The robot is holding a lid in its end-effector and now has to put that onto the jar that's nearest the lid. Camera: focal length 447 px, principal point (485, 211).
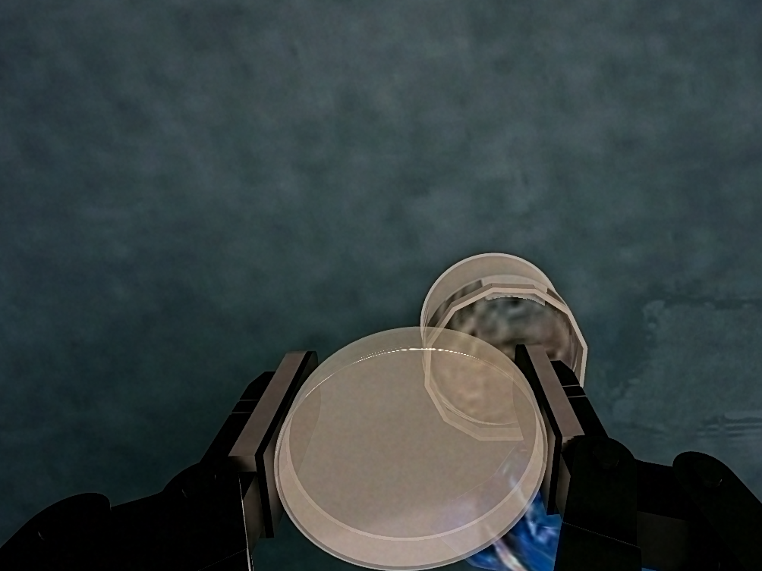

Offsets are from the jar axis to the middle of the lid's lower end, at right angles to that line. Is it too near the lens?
Yes
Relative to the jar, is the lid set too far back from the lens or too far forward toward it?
Too far forward toward the lens, 4.2 mm.
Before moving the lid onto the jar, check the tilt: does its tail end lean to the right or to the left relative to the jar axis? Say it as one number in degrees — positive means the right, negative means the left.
-1
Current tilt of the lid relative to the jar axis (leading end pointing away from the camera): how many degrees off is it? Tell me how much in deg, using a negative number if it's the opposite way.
-6
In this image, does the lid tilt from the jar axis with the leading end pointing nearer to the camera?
Yes
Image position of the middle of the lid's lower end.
(416, 440)
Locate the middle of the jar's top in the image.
(507, 366)
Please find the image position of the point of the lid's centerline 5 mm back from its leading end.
(416, 457)
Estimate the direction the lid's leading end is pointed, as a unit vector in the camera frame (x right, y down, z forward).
[-0.12, -0.24, 0.96]
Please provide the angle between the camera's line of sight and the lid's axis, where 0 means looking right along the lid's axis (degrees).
41 degrees
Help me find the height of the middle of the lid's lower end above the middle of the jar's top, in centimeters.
3.31 cm
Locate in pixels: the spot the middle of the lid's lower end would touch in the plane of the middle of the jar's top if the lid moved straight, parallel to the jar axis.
(420, 370)
